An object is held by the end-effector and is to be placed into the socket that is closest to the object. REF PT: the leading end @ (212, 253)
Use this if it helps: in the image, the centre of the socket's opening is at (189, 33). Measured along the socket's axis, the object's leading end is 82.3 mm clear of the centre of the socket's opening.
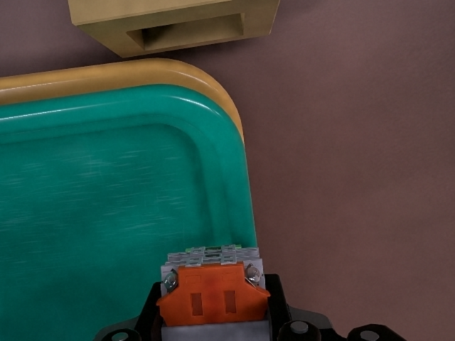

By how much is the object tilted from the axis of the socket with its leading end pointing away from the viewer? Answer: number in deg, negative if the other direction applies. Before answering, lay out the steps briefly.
Leading end at (212, 253)
30 mm back along its center line: (218, 330)
If it were straight, that would be at (223, 329)
The difference has a component of 0.5 px toward the viewer
At about 1.2 px/mm, that's 0.5 / 1.2 = 0.4 mm
Its back end leans asin(0.4 / 30) = 1° that way, so its leading end points away from the viewer
Answer: 1

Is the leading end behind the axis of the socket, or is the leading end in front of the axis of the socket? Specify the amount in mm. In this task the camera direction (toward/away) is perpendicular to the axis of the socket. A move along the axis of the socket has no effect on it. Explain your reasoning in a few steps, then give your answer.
Leading end at (212, 253), socket at (189, 33)
Gap along the axis ≈ 82.3 mm
Pushed straight in, it lands at (178, 34)
Its miss has a component of 1.2 px toward the viewer
Scale that way ≈ 0.74 px/mm
Offset = 1.2 / 0.74 = 1.6 mm
Answer: 1.6 mm in front

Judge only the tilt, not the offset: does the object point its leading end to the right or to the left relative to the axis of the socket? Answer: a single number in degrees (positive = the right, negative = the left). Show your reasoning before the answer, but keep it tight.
Leading end at (212, 253)
30 mm back along its center line: (218, 330)
If it were straight, that would be at (223, 329)
The difference has a component of 5.9 px to the left
At about 2.61 px/mm, that's 5.9 / 2.61 = 2.3 mm
Its back end leans asin(2.3 / 30) = 4° that way, so its leading end points to the right
Answer: 4

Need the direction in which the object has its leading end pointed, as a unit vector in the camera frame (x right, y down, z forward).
[-0.07, -1.00, -0.06]
